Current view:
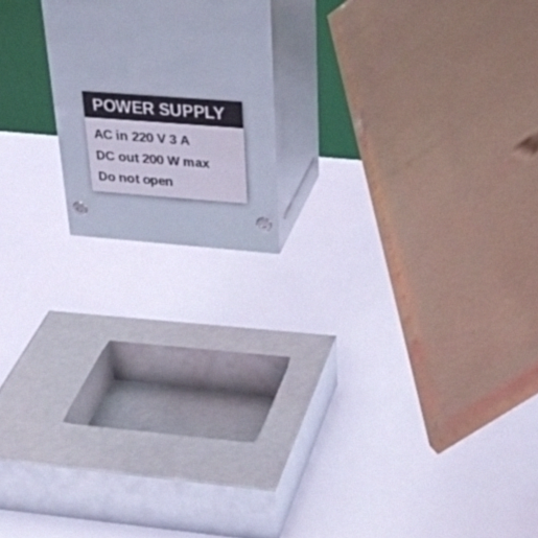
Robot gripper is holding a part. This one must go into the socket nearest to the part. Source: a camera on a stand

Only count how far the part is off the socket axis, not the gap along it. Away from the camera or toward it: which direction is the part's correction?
Away from the camera.
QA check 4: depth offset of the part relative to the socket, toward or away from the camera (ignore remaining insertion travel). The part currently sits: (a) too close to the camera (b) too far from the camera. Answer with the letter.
a
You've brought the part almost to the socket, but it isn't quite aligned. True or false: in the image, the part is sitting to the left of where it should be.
False
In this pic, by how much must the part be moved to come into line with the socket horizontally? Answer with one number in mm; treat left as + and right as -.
+14.0 mm
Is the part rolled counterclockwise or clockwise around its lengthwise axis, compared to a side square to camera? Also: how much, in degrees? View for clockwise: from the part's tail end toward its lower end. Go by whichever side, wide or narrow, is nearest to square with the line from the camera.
clockwise, 18°
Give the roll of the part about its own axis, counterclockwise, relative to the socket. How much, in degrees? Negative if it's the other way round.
-1
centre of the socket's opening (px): (178, 389)
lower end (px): (196, 204)
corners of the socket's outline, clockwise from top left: (108, 340), (292, 357), (255, 443), (60, 422)
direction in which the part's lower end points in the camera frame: [0.07, 0.78, 0.62]
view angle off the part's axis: 62°
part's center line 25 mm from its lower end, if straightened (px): (192, 146)
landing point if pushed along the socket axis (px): (213, 421)
